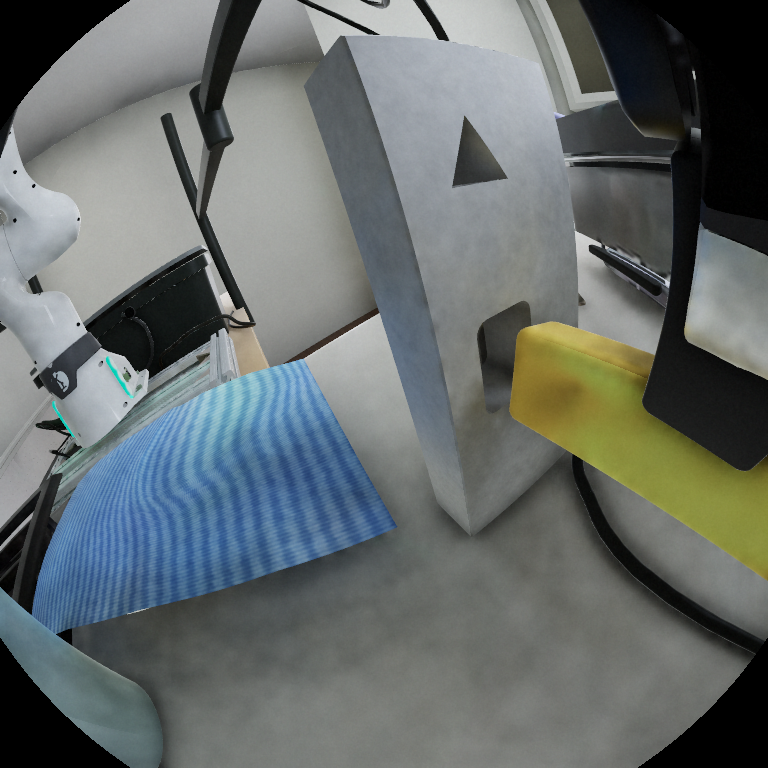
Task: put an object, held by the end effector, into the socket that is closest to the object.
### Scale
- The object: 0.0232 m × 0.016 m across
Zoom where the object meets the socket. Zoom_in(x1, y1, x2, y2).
zoom_in(338, 170, 768, 600)
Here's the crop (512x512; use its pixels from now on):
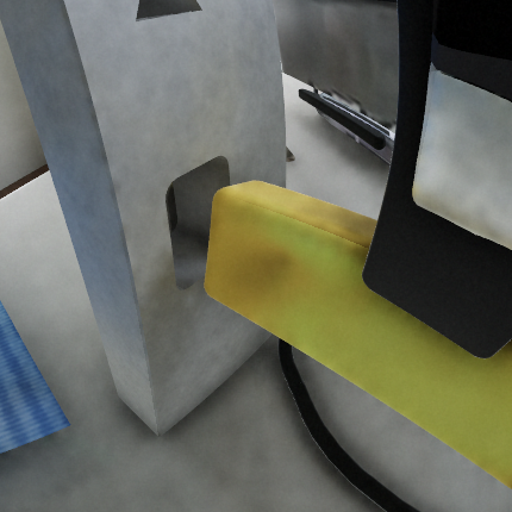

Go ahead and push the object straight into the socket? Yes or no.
No. Roll the object 14 deg counterclockwise, as seen from its tail end. Then push it straight in.

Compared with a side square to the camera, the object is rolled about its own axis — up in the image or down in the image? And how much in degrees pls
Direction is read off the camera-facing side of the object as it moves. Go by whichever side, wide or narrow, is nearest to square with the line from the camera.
27 deg down

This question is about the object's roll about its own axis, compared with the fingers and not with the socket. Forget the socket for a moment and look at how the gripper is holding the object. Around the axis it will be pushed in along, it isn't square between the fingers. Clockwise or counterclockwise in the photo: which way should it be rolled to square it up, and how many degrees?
counterclockwise, 32 degrees

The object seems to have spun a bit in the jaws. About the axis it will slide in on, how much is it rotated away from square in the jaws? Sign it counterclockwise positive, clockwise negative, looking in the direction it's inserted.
-32°

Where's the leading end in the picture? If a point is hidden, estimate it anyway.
(227, 234)

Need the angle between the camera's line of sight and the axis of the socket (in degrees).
55

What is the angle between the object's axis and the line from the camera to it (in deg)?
58

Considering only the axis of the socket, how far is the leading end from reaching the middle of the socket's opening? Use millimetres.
6.3 mm

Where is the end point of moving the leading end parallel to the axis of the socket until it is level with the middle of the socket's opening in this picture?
(204, 224)

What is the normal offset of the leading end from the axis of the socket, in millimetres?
0.2
